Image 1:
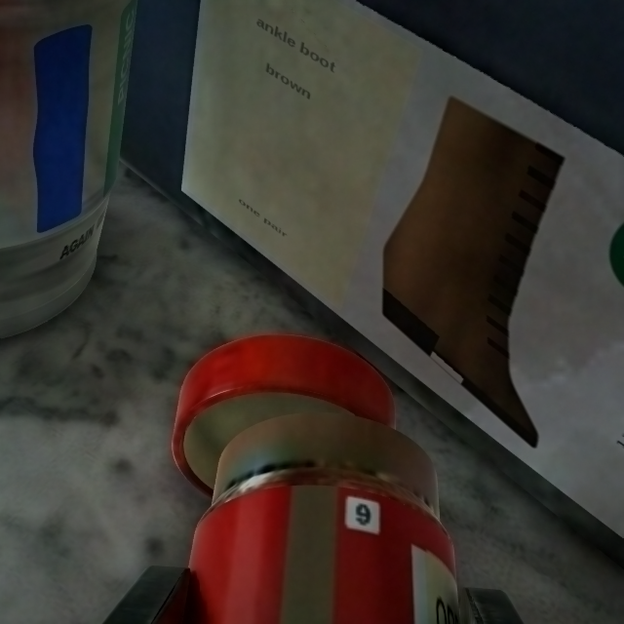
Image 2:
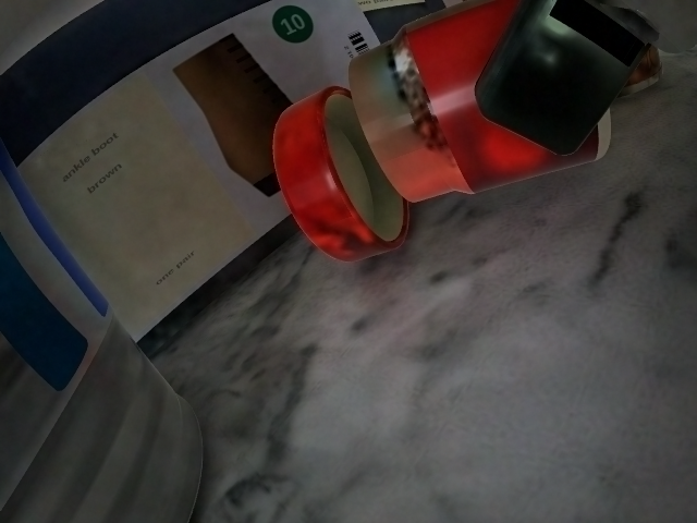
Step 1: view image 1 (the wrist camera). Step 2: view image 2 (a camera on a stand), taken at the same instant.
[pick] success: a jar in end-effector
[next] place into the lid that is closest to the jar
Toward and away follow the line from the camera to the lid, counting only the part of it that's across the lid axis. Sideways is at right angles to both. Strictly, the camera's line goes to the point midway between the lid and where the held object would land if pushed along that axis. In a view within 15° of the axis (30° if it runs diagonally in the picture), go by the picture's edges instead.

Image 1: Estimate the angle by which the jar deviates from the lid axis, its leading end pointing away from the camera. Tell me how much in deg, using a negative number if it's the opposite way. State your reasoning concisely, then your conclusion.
If it were straight, the jar would be seen about 56° from end-on
It's seen about 57° from end-on
Its tail end leans 57 - 56 = 1° further from the camera, so its leading end points nearer to the camera
Final answer: -1
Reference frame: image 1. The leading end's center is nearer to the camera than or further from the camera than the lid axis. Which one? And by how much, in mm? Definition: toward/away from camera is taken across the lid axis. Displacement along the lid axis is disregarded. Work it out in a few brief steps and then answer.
Image 1: leading end at [326, 481], lid at [283, 460]
Image 2: leading end at [390, 127], lid at [372, 164]
Let g be the gap along the axis, d the offset away from image 1's camera, and s the offset to the right in image 1
s ≈ 8.5 mm
In image 1 it looks 3.0 mm out along the axis: 0.82 g + 0.57 d - 0.02 s = 3.0
In image 2 it looks -7.1 mm across the axis (down is positive): 0.89 d - 0.46 s = -7.1
Solving: g = 6.4 mm, d = -3.6 mm
Final answer: 3.6 mm nearer
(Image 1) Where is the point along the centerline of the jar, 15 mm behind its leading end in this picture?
[322, 556]
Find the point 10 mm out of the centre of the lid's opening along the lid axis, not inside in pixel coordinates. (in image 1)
[279, 505]
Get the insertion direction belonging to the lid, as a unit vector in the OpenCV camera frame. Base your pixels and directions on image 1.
[0.05, -0.69, 0.72]
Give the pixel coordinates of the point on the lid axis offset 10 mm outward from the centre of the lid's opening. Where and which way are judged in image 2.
[408, 150]
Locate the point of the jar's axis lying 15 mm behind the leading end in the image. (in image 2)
[445, 107]
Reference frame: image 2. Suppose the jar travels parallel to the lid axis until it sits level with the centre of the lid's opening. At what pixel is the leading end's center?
[369, 136]
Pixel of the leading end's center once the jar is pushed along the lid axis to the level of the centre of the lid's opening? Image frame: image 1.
[327, 452]
